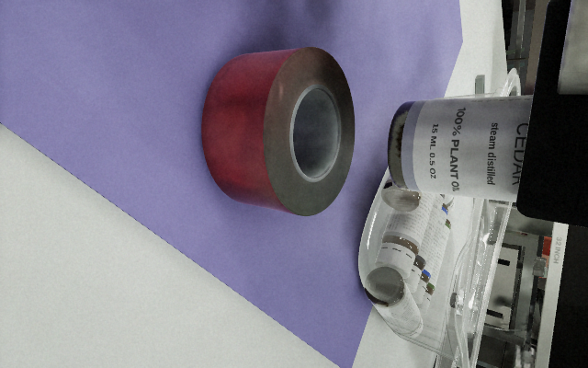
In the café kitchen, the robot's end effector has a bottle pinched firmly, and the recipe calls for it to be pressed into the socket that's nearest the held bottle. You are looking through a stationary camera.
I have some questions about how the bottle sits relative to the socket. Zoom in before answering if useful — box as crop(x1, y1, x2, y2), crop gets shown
crop(200, 30, 510, 340)
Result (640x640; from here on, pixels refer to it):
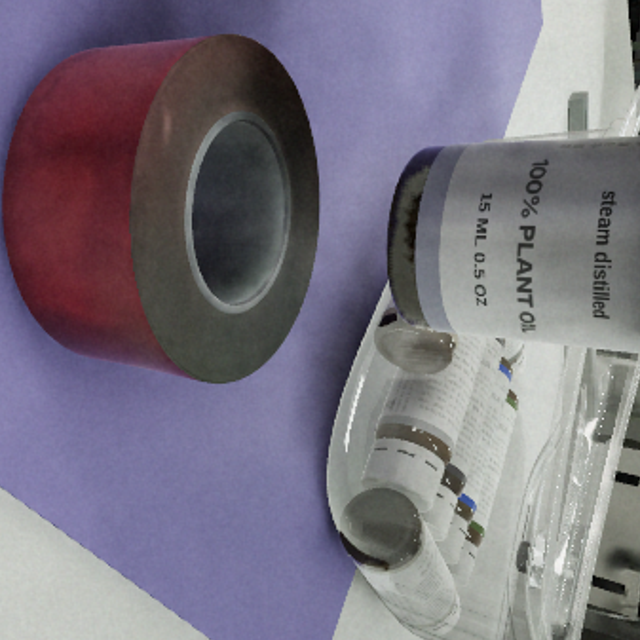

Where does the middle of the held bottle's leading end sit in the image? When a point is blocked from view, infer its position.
(418, 238)

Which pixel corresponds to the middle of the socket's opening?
(243, 213)

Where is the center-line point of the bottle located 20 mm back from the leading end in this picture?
(590, 244)

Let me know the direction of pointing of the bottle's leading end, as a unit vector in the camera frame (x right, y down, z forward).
[-0.80, -0.10, 0.60]

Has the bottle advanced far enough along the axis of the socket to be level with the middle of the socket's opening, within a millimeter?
No

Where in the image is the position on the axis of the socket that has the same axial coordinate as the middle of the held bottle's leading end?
(418, 220)

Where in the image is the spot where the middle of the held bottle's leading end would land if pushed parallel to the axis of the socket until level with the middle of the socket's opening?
(244, 229)

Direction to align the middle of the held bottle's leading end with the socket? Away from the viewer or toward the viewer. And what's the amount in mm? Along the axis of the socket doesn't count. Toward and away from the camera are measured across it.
Toward, 0.5 mm
